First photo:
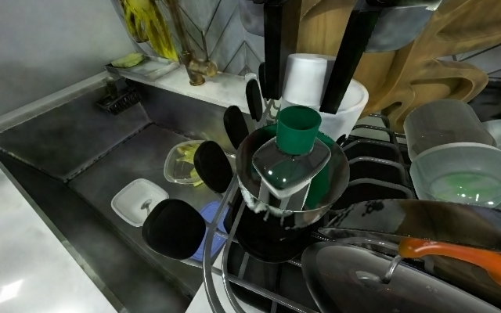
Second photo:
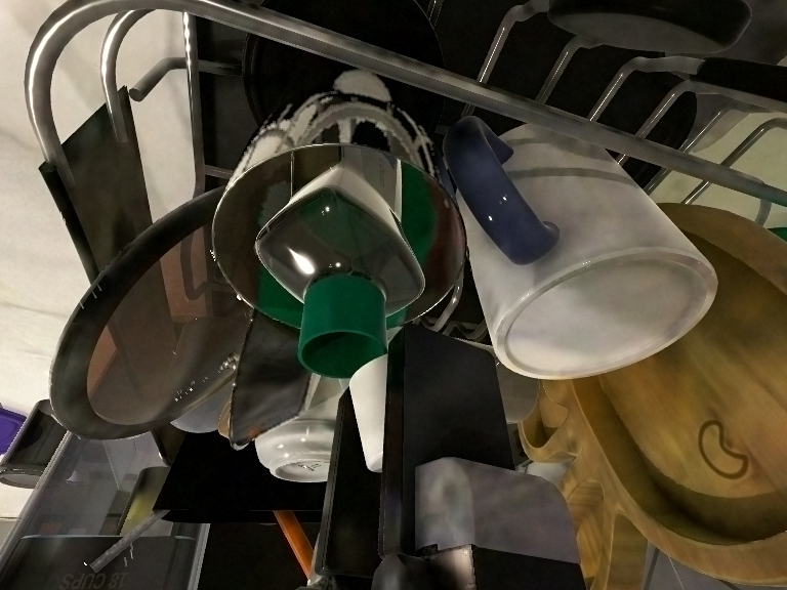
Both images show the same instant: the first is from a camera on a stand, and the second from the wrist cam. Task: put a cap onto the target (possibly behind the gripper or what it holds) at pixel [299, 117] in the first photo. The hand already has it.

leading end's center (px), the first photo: (304, 97)
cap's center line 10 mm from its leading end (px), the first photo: (309, 76)
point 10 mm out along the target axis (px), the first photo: (303, 98)
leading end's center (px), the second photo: (399, 373)
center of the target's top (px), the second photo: (343, 356)
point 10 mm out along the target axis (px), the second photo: (341, 397)
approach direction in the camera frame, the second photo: [-0.06, -0.75, 0.66]
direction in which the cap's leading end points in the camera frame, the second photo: [-0.26, -0.78, 0.57]
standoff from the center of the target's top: 2.7 mm
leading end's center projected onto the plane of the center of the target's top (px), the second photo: (398, 363)
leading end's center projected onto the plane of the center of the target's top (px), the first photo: (303, 102)
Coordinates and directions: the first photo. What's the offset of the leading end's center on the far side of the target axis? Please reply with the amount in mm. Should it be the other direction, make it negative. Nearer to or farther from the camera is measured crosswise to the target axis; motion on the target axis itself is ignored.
13.1
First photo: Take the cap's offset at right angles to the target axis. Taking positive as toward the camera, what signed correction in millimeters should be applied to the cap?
+13.1 mm
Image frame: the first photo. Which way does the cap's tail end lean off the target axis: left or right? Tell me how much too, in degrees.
1.2 degrees right
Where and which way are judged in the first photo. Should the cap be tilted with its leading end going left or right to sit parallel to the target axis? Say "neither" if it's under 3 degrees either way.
neither
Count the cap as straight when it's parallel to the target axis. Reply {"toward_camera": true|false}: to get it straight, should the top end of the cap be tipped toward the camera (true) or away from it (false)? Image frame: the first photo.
{"toward_camera": true}
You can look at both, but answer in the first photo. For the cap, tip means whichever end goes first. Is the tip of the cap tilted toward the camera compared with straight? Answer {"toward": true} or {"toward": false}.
{"toward": true}
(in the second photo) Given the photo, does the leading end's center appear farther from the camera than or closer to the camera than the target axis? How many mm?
3.7 mm farther
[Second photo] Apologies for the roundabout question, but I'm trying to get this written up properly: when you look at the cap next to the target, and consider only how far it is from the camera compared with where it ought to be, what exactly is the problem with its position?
It's too far from the camera
